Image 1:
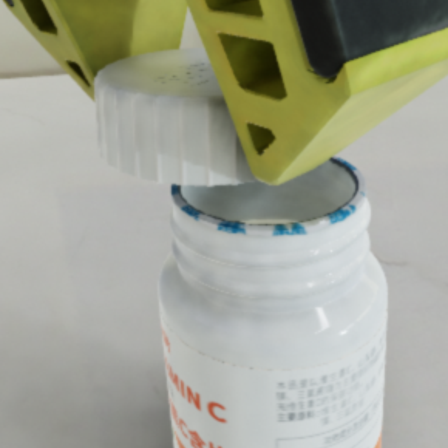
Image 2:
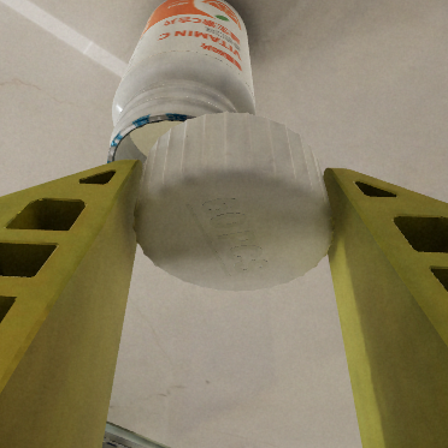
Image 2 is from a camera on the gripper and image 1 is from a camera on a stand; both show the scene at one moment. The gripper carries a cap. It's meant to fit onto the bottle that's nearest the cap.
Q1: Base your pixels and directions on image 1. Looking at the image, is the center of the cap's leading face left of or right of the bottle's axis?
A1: left
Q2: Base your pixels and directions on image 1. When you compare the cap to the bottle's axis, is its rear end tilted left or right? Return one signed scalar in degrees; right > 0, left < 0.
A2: 2
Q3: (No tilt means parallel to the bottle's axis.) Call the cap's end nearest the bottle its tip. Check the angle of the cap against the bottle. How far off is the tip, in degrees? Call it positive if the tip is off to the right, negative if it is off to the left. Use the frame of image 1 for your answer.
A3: -2°
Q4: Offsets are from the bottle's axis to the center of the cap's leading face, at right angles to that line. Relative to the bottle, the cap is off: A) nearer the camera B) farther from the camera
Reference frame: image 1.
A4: B
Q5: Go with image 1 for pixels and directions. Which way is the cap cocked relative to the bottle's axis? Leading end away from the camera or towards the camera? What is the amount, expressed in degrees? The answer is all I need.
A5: towards, 3°
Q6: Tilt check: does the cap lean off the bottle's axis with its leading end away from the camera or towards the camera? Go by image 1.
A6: towards
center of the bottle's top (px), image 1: (266, 180)
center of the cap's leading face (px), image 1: (205, 144)
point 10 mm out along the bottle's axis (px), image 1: (264, 130)
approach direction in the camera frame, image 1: [0.08, 0.94, 0.34]
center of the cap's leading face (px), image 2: (230, 178)
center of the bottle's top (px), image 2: (175, 171)
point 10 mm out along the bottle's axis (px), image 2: (170, 203)
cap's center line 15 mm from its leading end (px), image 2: (231, 237)
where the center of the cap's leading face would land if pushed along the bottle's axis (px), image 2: (230, 165)
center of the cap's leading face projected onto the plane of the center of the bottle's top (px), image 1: (206, 163)
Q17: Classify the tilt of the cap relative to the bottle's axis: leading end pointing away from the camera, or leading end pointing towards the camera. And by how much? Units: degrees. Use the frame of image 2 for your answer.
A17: towards, 3°
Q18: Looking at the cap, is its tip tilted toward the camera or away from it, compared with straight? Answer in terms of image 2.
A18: toward
